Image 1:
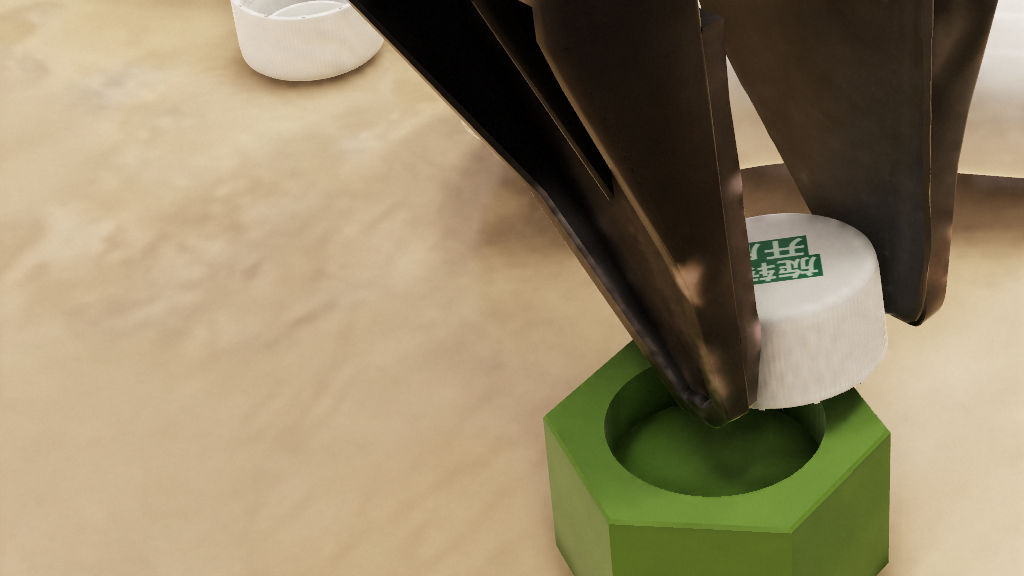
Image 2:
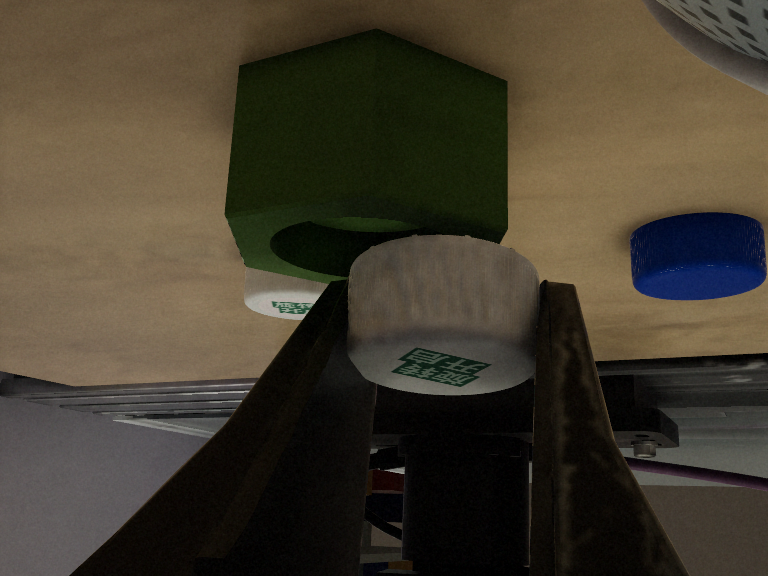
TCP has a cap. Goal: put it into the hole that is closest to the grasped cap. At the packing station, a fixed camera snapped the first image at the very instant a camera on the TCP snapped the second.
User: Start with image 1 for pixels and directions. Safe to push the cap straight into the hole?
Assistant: No. Tilt the cap's rear end 5° right and 7° toward the camera, pivoting on its leading end. Shift the cap 10.0 mm left and 8.9 mm toward the camera. Then guide it straight in.
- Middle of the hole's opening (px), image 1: [714, 421]
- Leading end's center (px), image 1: [782, 352]
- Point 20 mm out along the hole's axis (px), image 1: [709, 311]
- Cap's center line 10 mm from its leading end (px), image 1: [774, 293]
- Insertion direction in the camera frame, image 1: [0.09, 0.79, 0.60]
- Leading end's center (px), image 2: [443, 278]
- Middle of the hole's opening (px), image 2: [365, 251]
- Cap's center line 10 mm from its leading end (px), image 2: [441, 336]
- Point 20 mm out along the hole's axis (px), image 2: [359, 370]
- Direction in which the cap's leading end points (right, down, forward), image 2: [0.07, -0.91, 0.42]
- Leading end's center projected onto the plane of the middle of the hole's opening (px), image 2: [444, 247]
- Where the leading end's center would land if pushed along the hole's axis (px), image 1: [783, 380]
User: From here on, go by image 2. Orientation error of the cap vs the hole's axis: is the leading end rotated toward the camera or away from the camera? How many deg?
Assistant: 9° away
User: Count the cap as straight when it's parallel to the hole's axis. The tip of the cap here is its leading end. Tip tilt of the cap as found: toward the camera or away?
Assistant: As found, the tip is tilted 9° away from the camera.
